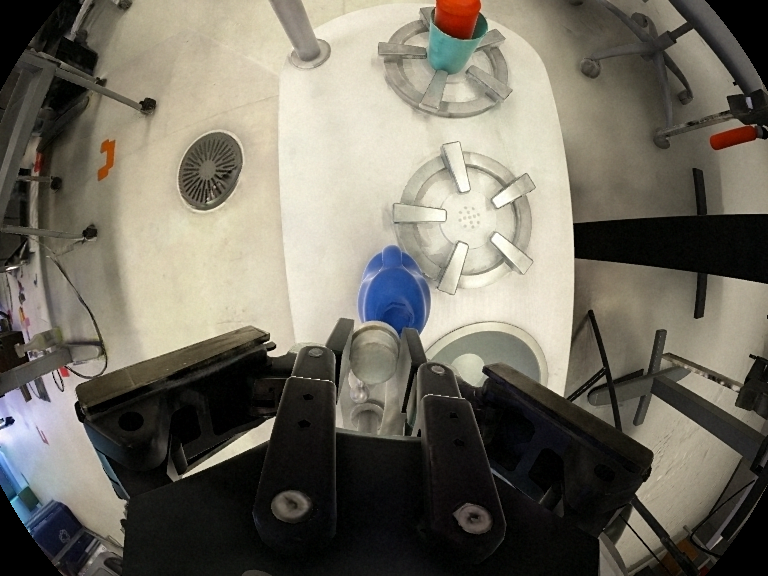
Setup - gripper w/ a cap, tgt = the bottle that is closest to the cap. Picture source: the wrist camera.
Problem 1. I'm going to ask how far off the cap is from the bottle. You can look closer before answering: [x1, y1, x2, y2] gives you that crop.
[320, 260, 450, 390]
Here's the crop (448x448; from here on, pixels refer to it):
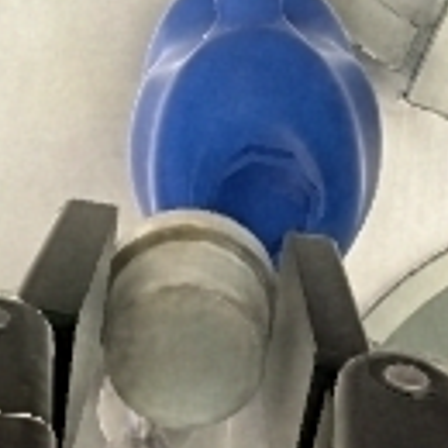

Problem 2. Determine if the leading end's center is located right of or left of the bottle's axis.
left

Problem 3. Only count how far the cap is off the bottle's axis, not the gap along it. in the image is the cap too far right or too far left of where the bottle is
too far left
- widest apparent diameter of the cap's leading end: 179 px
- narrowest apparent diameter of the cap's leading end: 166 px
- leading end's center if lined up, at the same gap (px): (269, 268)
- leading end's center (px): (188, 293)

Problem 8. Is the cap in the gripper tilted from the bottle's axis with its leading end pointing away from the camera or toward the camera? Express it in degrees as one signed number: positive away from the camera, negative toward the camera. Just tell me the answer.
0.4
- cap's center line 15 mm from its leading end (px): (186, 333)
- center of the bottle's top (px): (262, 210)
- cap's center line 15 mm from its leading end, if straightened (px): (183, 333)

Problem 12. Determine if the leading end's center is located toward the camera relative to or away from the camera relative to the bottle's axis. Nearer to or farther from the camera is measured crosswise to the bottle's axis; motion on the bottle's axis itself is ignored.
away

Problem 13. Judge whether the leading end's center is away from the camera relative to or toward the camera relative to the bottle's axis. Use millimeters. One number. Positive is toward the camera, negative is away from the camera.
-4
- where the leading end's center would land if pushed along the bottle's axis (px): (196, 231)
